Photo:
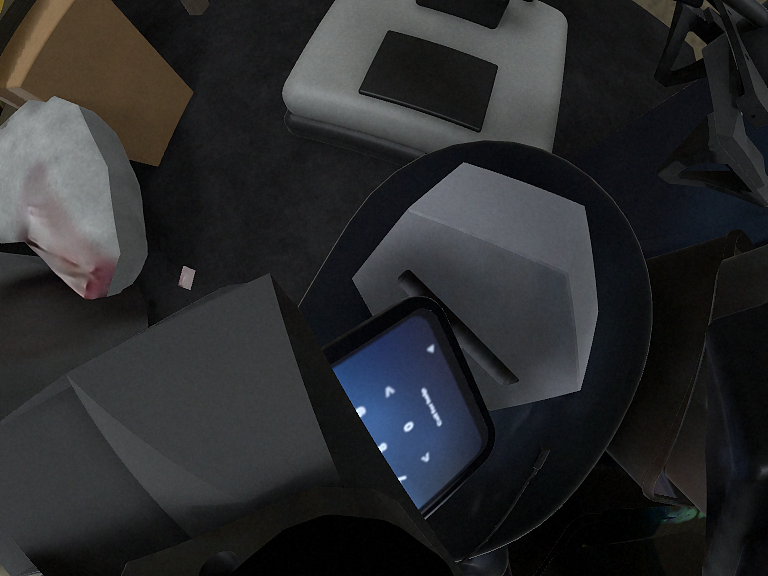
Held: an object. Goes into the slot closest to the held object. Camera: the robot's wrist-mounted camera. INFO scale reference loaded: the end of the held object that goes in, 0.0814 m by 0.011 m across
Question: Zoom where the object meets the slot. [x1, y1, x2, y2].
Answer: [240, 140, 640, 540]
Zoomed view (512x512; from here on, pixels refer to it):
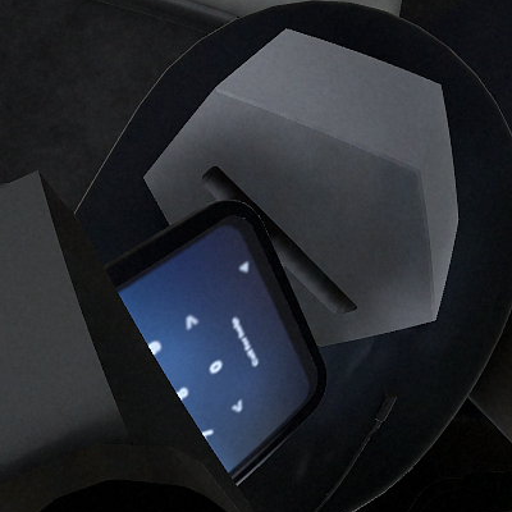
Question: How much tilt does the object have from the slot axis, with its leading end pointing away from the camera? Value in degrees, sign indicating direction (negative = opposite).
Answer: +1
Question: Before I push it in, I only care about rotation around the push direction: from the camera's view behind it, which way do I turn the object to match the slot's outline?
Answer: Counterclockwise
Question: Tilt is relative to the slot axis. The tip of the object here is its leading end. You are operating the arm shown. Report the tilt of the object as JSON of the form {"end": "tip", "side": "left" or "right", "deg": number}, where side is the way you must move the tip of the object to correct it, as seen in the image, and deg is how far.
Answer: {"end": "tip", "side": "left", "deg": 15}
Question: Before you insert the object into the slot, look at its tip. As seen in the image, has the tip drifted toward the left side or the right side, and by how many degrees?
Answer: The right side, 15 degrees
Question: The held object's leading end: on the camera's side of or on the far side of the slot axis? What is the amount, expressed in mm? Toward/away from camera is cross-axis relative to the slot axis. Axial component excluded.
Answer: 17.8 mm to the camera's side
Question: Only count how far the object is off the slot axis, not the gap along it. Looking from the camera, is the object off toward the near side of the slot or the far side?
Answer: Near side
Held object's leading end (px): (288, 296)
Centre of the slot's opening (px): (281, 246)
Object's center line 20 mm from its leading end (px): (246, 333)
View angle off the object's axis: 57 degrees
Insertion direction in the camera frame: [0.56, -0.59, 0.58]
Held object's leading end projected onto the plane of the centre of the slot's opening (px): (322, 236)
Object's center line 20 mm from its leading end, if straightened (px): (260, 344)
